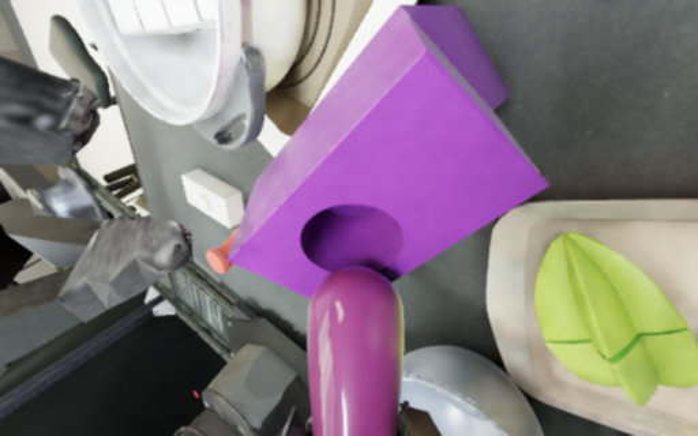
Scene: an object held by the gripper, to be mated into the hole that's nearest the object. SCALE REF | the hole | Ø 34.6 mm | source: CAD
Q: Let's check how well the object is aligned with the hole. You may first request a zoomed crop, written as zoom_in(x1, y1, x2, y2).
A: zoom_in(160, 36, 560, 436)
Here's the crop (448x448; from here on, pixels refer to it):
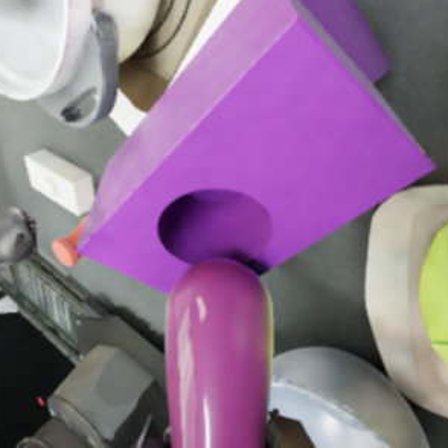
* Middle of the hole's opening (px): [215, 232]
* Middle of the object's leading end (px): [219, 260]
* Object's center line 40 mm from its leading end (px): [218, 407]
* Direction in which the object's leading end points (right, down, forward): [0.01, -0.89, 0.46]
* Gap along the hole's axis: 2.1 mm
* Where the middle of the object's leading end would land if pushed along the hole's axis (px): [219, 255]
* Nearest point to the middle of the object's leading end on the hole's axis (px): [215, 238]
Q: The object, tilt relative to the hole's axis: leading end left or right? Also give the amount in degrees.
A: Right, 0.7°
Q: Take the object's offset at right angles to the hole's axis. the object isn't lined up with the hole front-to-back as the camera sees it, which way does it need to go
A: forward, toward the camera
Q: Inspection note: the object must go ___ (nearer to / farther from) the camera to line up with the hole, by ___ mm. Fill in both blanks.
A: Nearer to, 10.9 mm
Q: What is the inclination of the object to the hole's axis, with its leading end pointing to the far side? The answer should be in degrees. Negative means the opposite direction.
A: -19.5
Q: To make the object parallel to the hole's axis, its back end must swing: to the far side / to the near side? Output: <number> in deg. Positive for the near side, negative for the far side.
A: 19.5
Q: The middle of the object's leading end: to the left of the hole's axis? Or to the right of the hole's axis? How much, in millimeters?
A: Right, 1.2 mm
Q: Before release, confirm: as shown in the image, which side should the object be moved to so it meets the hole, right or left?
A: Left
